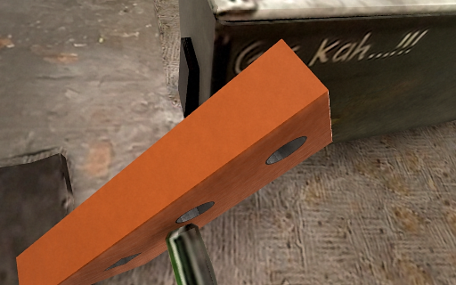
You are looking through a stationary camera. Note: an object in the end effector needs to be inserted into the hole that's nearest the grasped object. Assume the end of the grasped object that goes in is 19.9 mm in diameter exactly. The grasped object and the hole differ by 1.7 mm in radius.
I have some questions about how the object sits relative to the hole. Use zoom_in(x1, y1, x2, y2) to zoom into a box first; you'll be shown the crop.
zoom_in(100, 145, 240, 285)
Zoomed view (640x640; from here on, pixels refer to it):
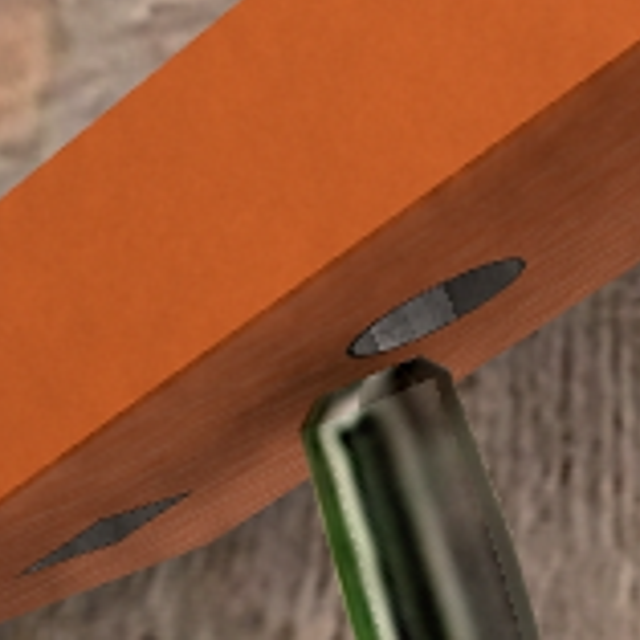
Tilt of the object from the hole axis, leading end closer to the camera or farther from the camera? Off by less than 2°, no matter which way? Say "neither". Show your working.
If it were straight, the object would be seen about 80° from end-on
It's seen about 91° from end-on
Its rear end leans 91 - 80 = 11° farther from the camera, so its leading end points closer to the camera
Answer: closer
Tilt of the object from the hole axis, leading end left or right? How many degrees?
right, 5°
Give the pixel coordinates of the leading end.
[368, 376]
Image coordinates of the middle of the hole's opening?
[439, 308]
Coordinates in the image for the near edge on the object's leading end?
[364, 378]
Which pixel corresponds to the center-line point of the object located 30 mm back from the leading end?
[448, 623]
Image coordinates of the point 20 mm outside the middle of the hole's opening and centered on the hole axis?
[506, 456]
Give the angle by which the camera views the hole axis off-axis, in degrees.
78°
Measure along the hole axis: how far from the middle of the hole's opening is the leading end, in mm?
3.5 mm
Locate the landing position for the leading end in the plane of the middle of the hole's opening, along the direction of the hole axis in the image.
[357, 350]
